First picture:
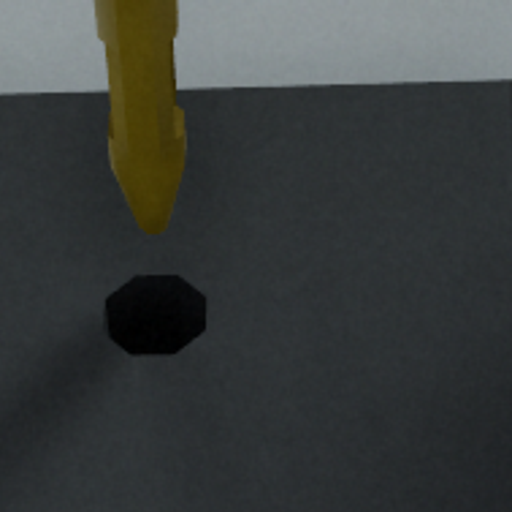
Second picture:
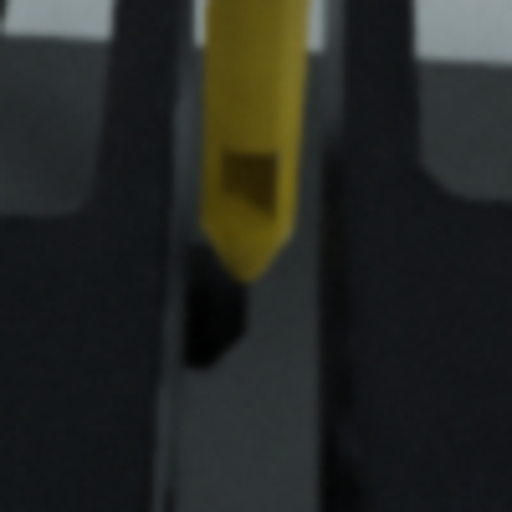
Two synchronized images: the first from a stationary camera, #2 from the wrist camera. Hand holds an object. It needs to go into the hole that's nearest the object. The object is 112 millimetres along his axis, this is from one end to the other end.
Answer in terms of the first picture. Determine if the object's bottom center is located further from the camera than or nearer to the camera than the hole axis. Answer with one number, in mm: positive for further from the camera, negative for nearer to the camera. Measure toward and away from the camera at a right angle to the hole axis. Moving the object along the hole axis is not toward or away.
4.6

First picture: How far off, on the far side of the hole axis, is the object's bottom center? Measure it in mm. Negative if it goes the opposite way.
4.6

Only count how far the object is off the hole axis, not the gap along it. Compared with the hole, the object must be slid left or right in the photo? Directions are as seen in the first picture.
Left

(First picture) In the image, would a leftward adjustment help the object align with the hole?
Yes
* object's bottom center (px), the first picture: [154, 225]
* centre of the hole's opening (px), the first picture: [154, 314]
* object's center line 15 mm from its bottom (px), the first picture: [145, 115]
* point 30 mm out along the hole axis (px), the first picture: [133, 92]
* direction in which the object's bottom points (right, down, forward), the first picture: [0.10, 0.50, 0.86]
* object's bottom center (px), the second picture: [245, 266]
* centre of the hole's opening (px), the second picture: [185, 303]
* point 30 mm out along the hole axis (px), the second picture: [193, 124]
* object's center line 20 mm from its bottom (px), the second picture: [251, 147]
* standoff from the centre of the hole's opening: 7.9 mm
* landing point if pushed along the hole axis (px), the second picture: [241, 309]
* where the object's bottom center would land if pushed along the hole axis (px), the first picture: [158, 278]

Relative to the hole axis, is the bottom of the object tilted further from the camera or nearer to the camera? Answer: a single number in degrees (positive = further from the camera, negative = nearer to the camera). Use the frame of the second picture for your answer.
1
